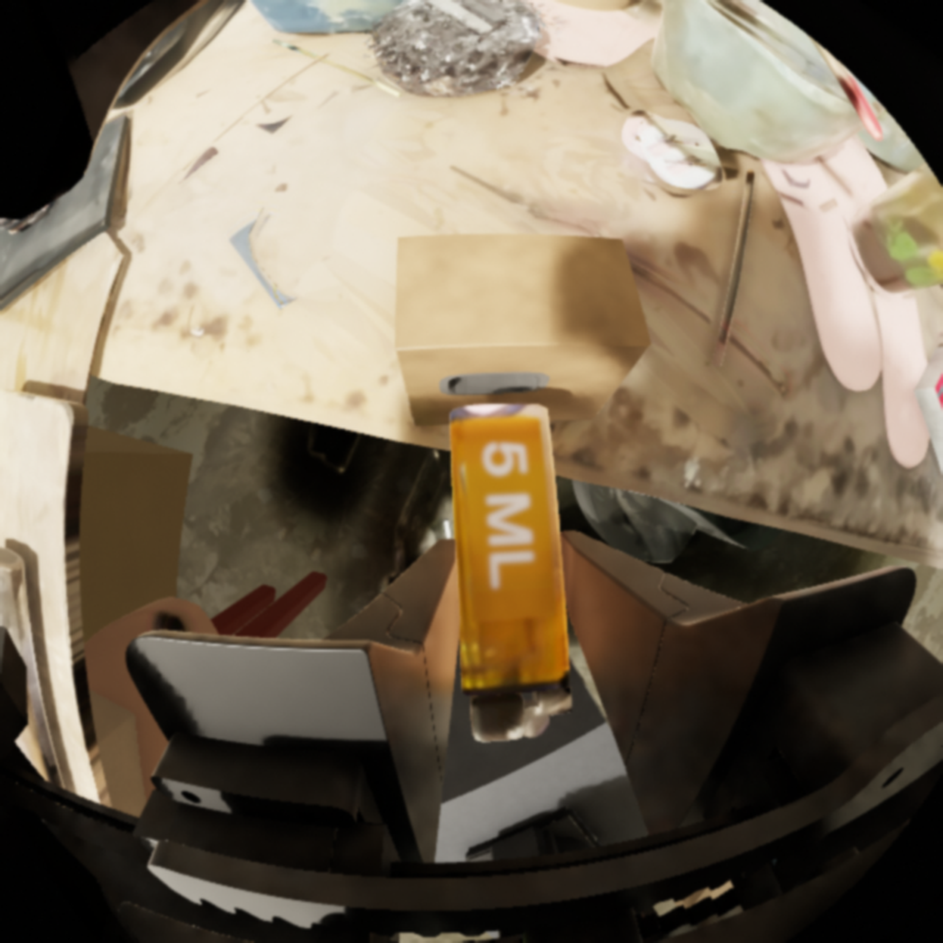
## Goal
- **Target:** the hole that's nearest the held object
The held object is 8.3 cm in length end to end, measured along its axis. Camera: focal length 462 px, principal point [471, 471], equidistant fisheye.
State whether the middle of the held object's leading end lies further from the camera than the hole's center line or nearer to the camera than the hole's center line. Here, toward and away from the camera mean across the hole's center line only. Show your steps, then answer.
Leading end at [498, 411], hole at [494, 384]
Gap along the axis ≈ 13.2 mm
Pushed straight in, it lands at [494, 367]
Its miss has a component of 16.9 px nearer to the camera
Scale that way ≈ 1.5 px/mm
Offset = 16.9 / 1.5 = 11.3 mm
Answer: nearer
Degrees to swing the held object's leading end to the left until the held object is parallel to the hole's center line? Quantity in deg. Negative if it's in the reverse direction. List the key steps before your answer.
Leading end at [498, 411]
50 mm back along its center line: [511, 604]
If it were straight, that would be at [512, 603]
The difference has a component of 1.4 px to the left
At about 4.11 px/mm, that's 1.4 / 4.11 = 0.3 mm
Its tail end leans asin(0.3 / 50) = 0° that way
Answer: 0
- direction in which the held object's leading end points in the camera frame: [-0.05, -0.96, 0.27]
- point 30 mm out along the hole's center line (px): [502, 482]
